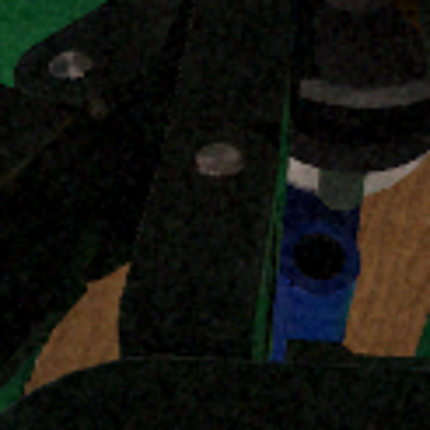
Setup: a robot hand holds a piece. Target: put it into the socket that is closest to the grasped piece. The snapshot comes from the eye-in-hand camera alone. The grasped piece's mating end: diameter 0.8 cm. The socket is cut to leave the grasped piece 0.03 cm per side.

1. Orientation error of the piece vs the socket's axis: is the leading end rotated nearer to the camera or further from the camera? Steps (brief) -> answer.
Leading end at [340, 195]
30 mm back along its center line: [350, 71]
If it were straight, that would be at [366, 84]
The difference has a component of 9.5 px further from the camera
At about 4.86 px/mm, that's 9.5 / 4.86 = 2.0 mm
Its rear end leans asin(2.0 / 30) = 4° that way, so its leading end points nearer to the camera
=> nearer
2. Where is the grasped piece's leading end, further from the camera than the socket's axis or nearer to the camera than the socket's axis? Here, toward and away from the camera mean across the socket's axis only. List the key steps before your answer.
Leading end at [340, 195], socket at [318, 256]
Gap along the axis ≈ 33.1 mm
Pushed straight in, it lands at [316, 295]
Its miss has a component of 38.8 px nearer to the camera
Scale that way ≈ 4.67 px/mm
Offset = 38.8 / 4.67 = 8.3 mm
=> nearer
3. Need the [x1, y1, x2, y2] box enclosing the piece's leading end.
[317, 176, 363, 213]
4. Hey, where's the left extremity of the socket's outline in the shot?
[297, 250]
